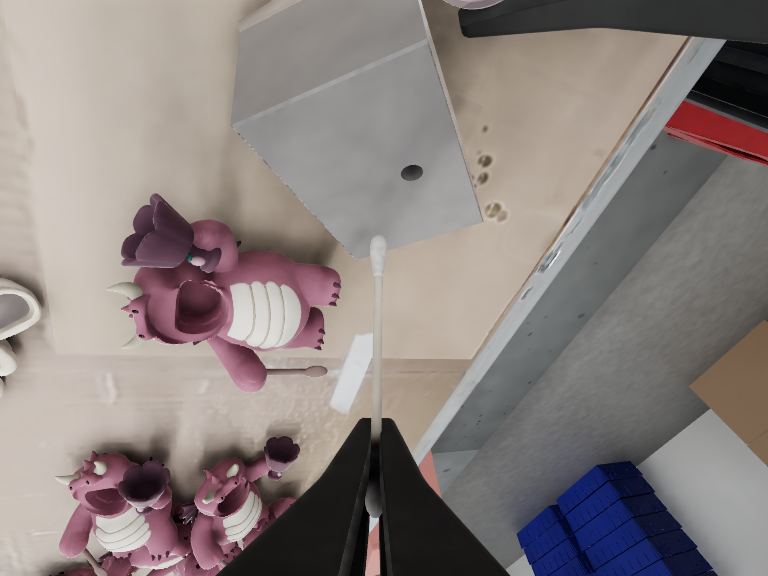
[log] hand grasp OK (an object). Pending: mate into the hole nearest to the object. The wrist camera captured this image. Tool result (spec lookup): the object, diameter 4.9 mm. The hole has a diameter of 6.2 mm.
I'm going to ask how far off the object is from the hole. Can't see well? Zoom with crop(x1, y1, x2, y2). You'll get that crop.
crop(270, 120, 530, 380)
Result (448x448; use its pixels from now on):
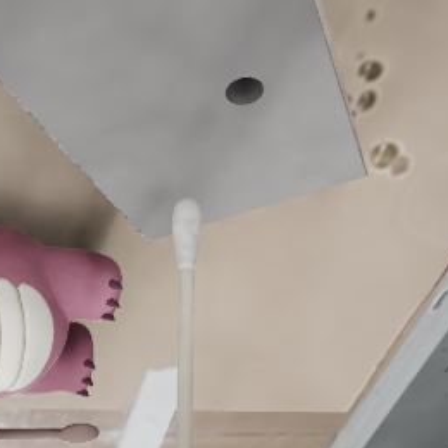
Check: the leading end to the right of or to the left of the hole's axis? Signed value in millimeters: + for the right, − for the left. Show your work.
Leading end at (187, 197), hole at (244, 91)
Gap along the axis ≈ 9.5 mm
Pushed straight in, it lands at (182, 153)
Its miss has a component of 70.0 px to the left
Scale that way ≈ 5.97 px/mm
Offset = 70.0 / 5.97 = 11.7 mm
Final answer: -11.7
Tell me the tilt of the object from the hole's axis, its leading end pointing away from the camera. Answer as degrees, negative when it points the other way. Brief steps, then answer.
If it were straight, the object would be seen about 55° from end-on
It's seen about 58° from end-on
Its tail end leans 58 - 55 = 3° further from the camera, so its leading end points nearer to the camera
Final answer: -3
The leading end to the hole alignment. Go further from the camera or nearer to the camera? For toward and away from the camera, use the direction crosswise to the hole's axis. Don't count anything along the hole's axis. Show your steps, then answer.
Leading end at (187, 197), hole at (244, 91)
Gap along the axis ≈ 9.5 mm
Pushed straight in, it lands at (182, 153)
Its miss has a component of 51.3 px further from the camera
Scale that way ≈ 3.94 px/mm
Offset = 51.3 / 3.94 = 13.0 mm
Final answer: nearer
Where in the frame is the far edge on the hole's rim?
(245, 104)
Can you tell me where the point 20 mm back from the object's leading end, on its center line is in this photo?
(186, 305)
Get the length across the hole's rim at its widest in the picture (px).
39
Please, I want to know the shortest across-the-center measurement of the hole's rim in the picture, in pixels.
27
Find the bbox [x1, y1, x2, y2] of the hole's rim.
[225, 77, 263, 105]
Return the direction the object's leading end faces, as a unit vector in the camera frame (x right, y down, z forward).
[0.00, -0.91, 0.42]
